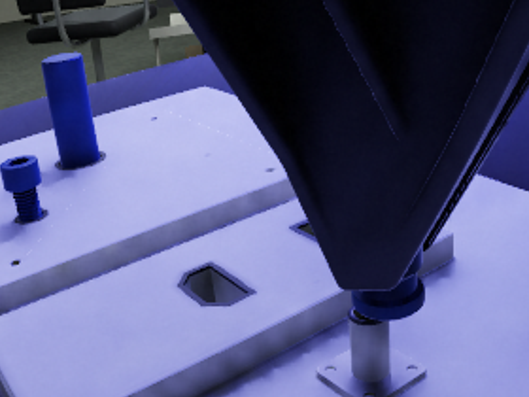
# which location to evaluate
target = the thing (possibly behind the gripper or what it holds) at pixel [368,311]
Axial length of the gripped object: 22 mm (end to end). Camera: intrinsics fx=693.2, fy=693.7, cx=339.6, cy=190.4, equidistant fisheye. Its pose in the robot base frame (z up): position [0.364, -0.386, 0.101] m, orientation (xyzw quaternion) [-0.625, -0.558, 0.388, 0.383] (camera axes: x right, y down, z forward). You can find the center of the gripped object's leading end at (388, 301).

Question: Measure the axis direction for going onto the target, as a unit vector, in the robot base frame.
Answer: [0.00, 0.00, -1.00]

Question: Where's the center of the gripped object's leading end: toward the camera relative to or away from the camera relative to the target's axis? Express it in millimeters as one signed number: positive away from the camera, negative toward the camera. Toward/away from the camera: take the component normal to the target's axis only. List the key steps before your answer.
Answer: Lower end at (388, 301), target at (368, 311)
Gap along the axis ≈ 2.2 mm
Pushed straight on, it lands at (388, 310)
Its miss has a component of 0.4 px away from the camera
Scale that way ≈ 2.76 px/mm
Offset = 0.4 / 2.76 = 0.1 mm
So: 0.1

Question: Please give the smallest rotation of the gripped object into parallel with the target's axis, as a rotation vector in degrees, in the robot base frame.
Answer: [-1, -1, 0]

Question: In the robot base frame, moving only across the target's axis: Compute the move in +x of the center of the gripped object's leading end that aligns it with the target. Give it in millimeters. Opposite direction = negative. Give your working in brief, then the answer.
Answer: Move right ≈ -4.1 mm, along [0.10, 0.99, 0.00]
Move away from the camera ≈ -0.1 mm, along [-0.99, 0.10, 0.00]
x: -4.1 × 0.1 + -0.1 × -0.99 = -0.3 mm
So: -0.3

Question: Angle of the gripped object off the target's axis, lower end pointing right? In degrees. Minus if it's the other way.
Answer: 1

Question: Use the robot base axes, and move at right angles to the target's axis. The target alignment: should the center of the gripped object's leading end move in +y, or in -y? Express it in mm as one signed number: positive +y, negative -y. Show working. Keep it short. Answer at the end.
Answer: Move right ≈ -4.1 mm, along [0.10, 0.99, 0.00]
Move away from the camera ≈ -0.1 mm, along [-0.99, 0.10, 0.00]
y: -4.1 × 0.99 + -0.1 × 0.1 = -4.1 mm
So: -4.1
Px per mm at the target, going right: 5.0
